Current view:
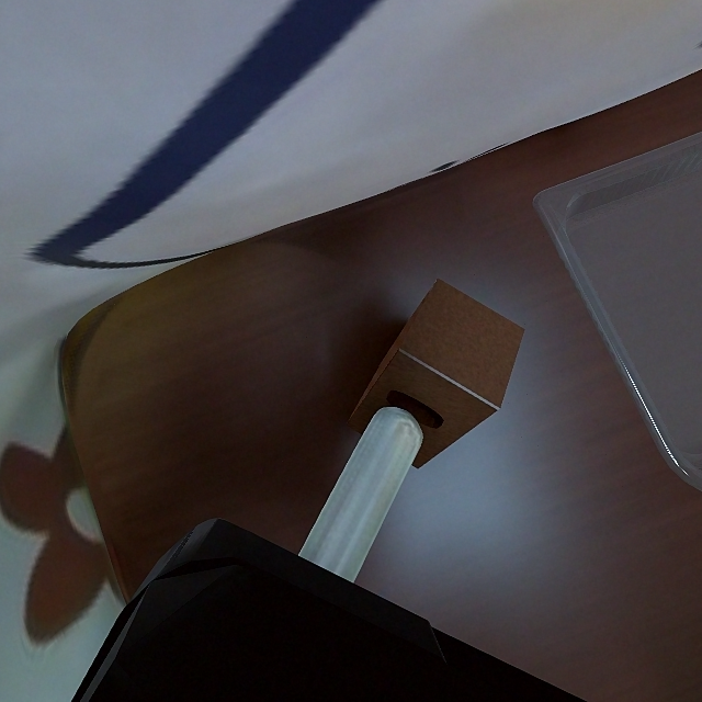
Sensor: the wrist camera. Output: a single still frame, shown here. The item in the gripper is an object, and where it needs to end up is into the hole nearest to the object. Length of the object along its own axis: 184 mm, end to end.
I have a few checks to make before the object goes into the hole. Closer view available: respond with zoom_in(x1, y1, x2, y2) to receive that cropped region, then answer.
zoom_in(240, 290, 520, 570)
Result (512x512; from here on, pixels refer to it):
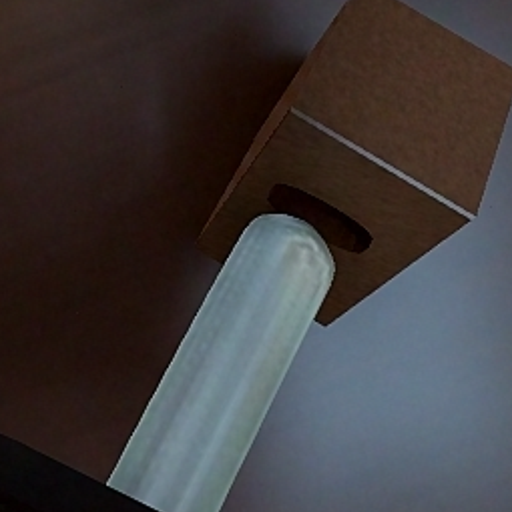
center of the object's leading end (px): (303, 227)
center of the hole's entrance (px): (318, 219)
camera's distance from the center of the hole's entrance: 14.5 cm
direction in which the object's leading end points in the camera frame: [0.45, -0.59, 0.67]
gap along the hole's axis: 3 mm
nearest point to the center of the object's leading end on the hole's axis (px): (312, 232)
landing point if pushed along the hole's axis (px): (309, 214)
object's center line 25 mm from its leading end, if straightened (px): (246, 346)
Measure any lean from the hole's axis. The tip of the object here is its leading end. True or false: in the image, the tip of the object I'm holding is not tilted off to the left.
True
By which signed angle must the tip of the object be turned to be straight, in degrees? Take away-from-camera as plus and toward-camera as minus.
-7°
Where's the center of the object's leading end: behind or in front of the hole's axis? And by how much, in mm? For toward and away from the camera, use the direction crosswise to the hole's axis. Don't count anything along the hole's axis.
0 mm
